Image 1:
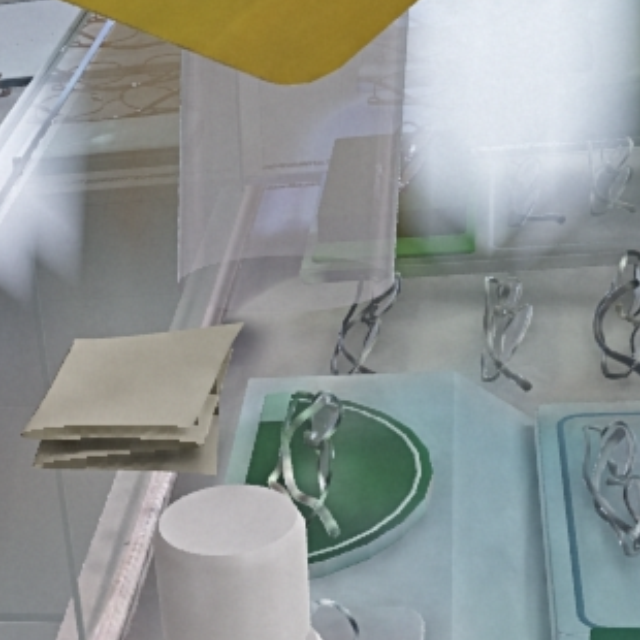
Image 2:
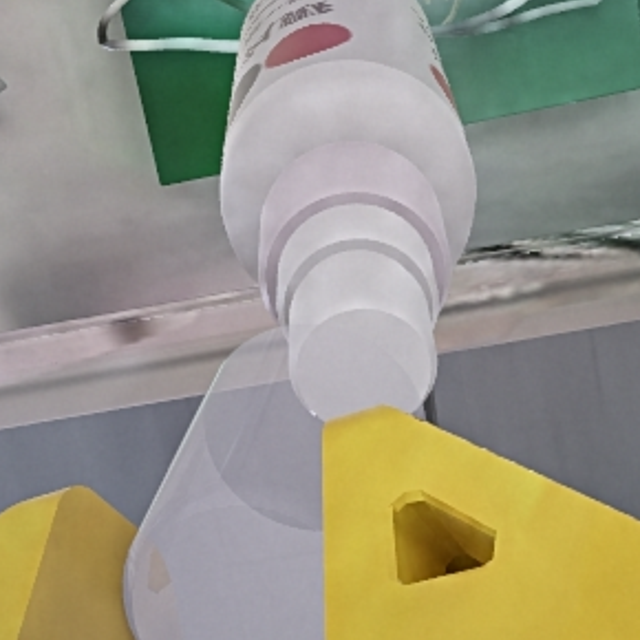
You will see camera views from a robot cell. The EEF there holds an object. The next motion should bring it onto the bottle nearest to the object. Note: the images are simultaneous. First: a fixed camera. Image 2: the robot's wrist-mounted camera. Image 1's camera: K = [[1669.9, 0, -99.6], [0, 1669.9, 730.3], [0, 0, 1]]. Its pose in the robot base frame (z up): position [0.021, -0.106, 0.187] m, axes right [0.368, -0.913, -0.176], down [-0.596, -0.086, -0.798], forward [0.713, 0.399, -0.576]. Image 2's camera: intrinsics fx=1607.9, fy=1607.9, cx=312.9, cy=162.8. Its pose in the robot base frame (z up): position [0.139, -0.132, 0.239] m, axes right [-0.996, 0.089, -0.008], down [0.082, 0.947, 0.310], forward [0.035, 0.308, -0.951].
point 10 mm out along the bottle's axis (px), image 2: (365, 426)
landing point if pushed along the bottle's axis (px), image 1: (293, 498)
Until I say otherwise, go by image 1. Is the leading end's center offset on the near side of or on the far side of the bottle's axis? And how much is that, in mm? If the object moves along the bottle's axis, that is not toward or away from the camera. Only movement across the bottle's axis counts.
2.3 mm to the far side
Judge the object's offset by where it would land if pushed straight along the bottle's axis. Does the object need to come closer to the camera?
Yes.
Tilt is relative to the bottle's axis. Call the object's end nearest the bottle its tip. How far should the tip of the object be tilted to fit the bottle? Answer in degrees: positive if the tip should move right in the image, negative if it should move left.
+5°
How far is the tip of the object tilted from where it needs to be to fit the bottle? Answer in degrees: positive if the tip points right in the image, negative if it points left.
-5°
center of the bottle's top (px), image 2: (362, 371)
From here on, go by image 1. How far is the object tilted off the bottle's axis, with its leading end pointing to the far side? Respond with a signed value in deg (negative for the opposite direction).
-7
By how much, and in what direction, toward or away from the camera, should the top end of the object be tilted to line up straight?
7° toward the camera
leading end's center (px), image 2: (314, 429)
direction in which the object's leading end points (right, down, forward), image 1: [0.08, 0.87, 0.49]
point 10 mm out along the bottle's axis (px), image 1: (219, 409)
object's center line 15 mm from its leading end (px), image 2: (279, 529)
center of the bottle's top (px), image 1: (227, 517)
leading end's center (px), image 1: (283, 282)
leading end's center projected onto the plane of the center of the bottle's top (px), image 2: (316, 322)
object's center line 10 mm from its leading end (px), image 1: (288, 148)
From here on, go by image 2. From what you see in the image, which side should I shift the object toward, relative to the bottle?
The right
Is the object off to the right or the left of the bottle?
It's off to the left.
